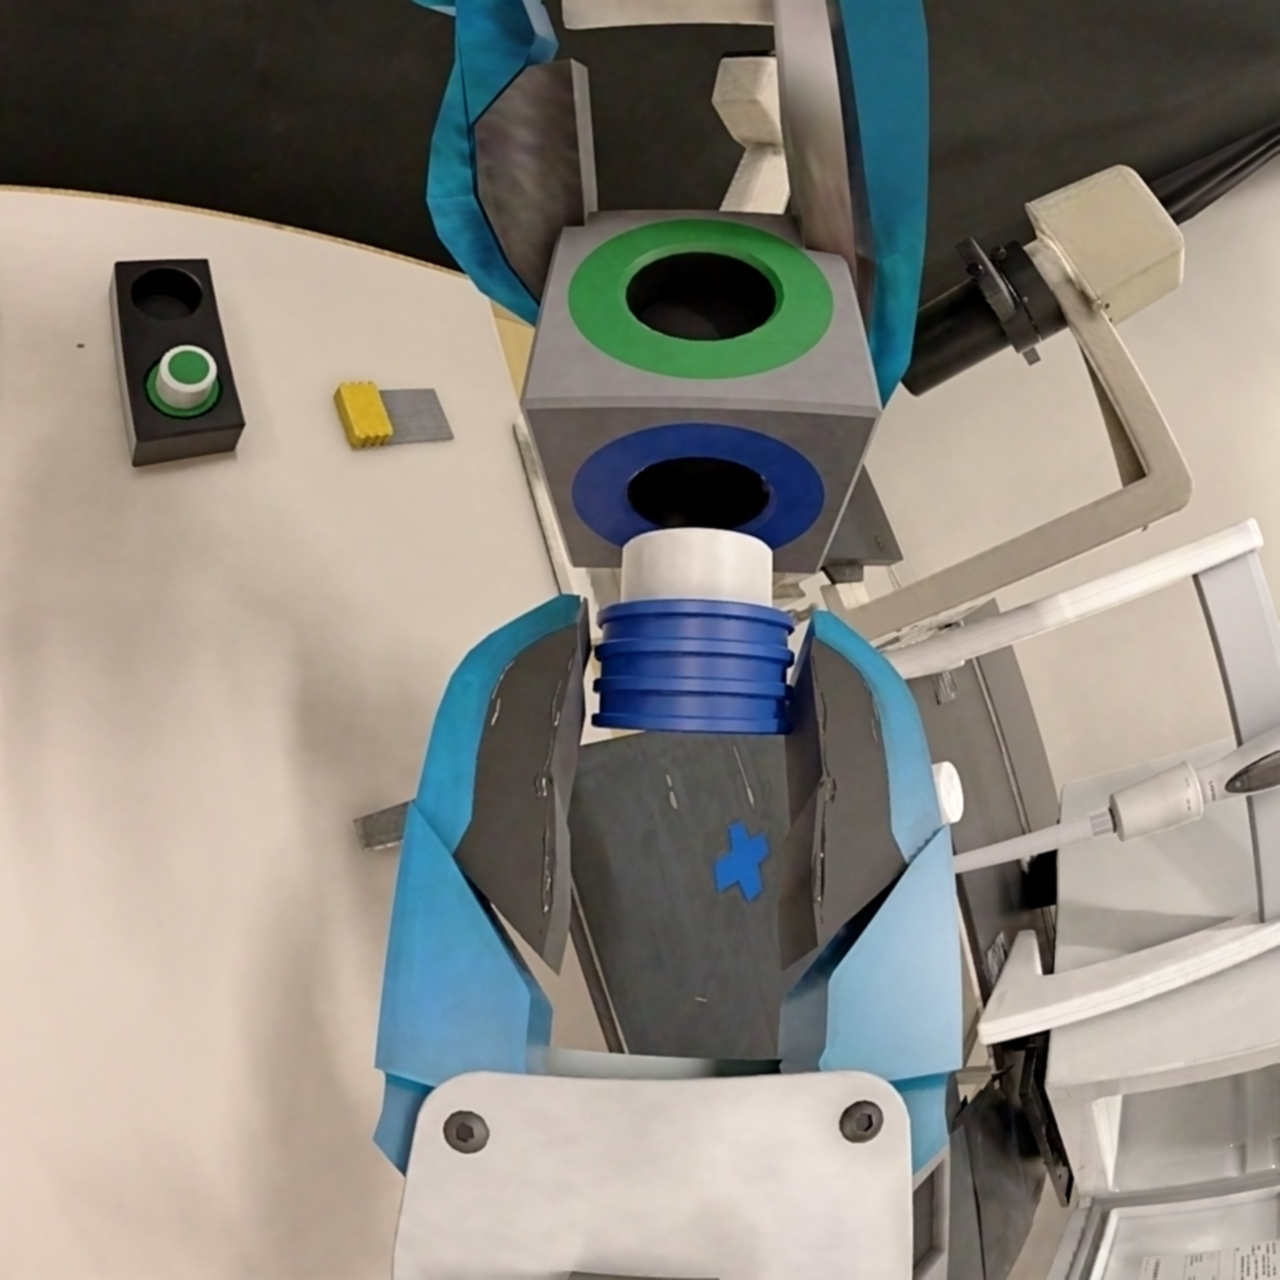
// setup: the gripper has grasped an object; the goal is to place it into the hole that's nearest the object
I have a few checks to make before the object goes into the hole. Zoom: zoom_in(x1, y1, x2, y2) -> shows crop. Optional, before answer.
zoom_in(490, 450, 890, 850)
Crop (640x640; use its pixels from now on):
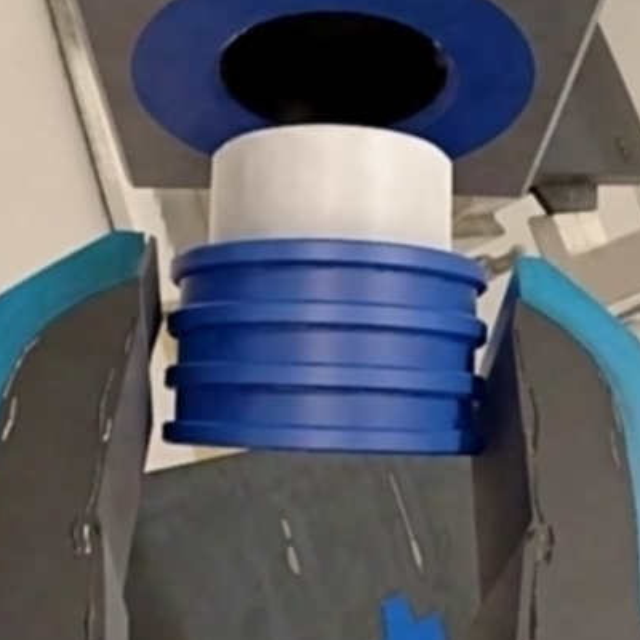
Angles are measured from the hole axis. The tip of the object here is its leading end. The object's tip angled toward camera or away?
toward
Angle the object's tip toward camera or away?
away
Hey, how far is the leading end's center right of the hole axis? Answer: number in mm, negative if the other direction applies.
0
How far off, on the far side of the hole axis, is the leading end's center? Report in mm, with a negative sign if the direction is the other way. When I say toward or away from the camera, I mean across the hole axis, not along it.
-3
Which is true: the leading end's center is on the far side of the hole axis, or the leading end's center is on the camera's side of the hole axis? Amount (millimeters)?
3 mm to the camera's side
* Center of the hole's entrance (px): [332, 85]
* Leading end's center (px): [332, 157]
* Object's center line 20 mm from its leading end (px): [328, 305]
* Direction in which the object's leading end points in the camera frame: [0.04, -0.99, 0.12]
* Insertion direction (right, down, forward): [0.05, -0.93, 0.35]
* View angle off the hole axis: 57°
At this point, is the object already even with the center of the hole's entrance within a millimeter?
No
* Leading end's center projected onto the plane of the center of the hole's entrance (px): [332, 74]
